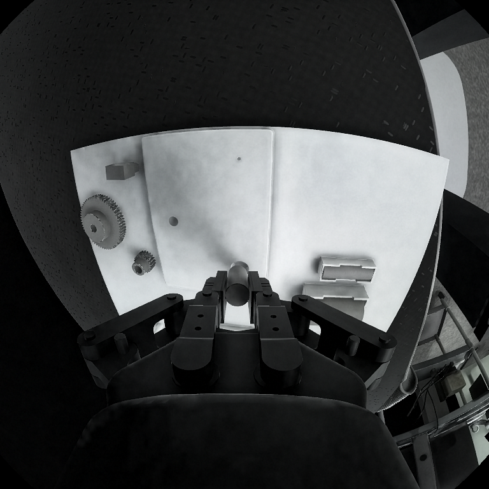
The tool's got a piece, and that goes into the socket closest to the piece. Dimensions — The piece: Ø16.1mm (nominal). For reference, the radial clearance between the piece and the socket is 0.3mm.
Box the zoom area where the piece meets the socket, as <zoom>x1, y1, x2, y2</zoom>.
<zoom>180, 240, 300, 360</zoom>
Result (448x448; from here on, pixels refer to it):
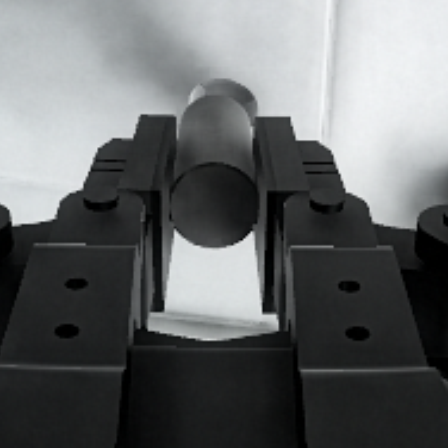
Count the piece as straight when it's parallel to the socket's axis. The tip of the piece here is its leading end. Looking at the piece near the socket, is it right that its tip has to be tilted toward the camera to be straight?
Yes
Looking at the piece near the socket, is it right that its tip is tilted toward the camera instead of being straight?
No
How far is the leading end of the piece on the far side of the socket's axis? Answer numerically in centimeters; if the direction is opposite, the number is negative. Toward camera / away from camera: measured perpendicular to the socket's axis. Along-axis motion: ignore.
-0.3
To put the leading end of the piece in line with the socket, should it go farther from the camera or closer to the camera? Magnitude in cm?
0.3 cm farther
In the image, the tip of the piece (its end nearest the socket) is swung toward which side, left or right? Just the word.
left
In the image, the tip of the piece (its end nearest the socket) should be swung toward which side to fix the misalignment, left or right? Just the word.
right
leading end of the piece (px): (215,128)
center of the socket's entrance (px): (223,108)
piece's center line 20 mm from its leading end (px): (214,155)
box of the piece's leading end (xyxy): [179, 94, 250, 161]
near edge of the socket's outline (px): (231,80)
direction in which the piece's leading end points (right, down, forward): [-0.03, -0.15, 0.99]
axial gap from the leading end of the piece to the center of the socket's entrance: 1.2 cm
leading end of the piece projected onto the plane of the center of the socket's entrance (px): (223,98)
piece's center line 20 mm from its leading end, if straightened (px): (199,184)
